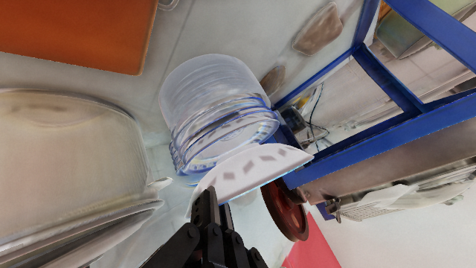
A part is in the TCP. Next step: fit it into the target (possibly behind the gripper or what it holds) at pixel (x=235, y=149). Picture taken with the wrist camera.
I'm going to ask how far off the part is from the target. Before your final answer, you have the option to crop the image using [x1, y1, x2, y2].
[80, 40, 300, 260]
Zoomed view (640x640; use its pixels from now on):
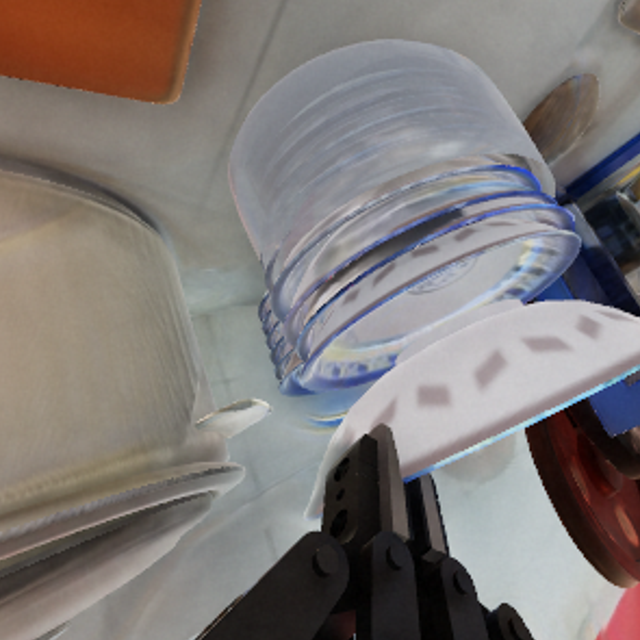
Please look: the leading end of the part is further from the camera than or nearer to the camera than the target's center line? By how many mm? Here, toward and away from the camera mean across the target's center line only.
Unclear from this view: somewhere between 41 mm nearer and 16 mm nearer. I'd look again from closer, or from another side.
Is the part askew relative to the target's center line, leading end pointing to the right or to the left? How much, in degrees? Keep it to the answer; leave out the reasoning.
1 degree right
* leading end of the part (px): (459, 333)
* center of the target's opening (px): (452, 318)
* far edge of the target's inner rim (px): (462, 339)
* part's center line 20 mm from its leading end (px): (476, 369)
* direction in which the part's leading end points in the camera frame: [-0.42, -0.85, 0.32]
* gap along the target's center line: 16 mm
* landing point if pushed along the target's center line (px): (446, 306)
